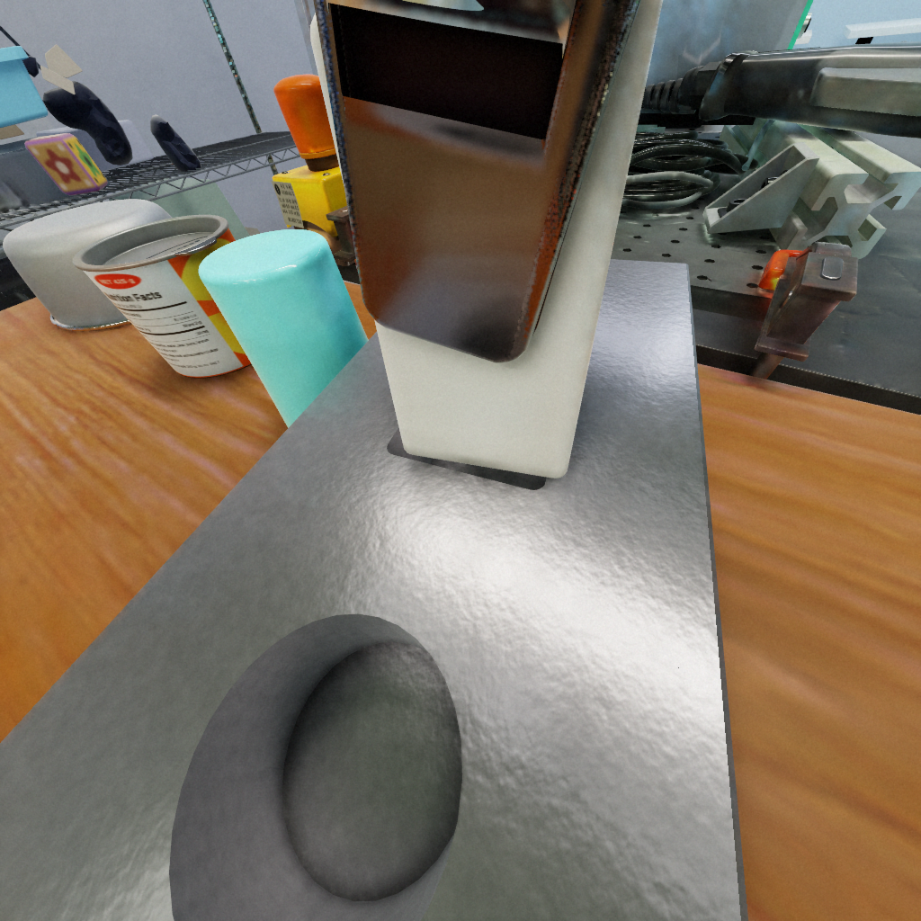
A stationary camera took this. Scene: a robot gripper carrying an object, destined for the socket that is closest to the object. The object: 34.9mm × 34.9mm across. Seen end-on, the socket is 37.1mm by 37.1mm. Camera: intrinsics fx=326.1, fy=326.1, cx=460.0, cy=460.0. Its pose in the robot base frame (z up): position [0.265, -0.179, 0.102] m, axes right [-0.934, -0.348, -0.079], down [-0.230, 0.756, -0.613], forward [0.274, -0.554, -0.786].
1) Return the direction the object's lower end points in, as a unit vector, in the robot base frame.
[0.01, -0.02, -1.00]
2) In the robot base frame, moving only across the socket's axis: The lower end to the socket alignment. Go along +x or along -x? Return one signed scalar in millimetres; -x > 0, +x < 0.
-3.3
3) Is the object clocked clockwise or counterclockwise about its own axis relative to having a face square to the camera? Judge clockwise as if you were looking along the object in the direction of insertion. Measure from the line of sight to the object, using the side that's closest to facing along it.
Clockwise
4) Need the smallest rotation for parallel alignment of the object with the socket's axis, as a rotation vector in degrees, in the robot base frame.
[1, 0, 0]
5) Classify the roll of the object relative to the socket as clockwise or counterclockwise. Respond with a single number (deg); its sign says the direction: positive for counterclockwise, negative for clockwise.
5
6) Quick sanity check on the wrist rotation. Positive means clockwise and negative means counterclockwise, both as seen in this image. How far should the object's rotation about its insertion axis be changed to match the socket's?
5°
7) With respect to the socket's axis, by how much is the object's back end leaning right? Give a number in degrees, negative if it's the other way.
0
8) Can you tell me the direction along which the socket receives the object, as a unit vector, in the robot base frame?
[0.00, 0.00, -1.00]
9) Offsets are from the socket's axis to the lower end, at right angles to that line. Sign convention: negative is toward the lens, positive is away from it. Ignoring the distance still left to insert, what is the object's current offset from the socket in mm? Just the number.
-1.7
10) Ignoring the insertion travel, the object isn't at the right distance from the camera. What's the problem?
It's too close to the camera.
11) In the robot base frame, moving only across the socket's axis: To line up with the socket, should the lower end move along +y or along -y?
-y
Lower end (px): (495, 409)
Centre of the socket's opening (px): (483, 413)
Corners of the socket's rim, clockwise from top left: (443, 358), (571, 379), (542, 493), (382, 452)
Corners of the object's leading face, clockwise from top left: (446, 358), (575, 370), (565, 483), (401, 455)
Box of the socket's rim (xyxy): [382, 358, 571, 493]
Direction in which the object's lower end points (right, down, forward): [0.08, 0.59, 0.80]
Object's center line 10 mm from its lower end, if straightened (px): (495, 375)
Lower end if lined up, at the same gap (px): (483, 405)
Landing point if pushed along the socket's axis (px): (495, 417)
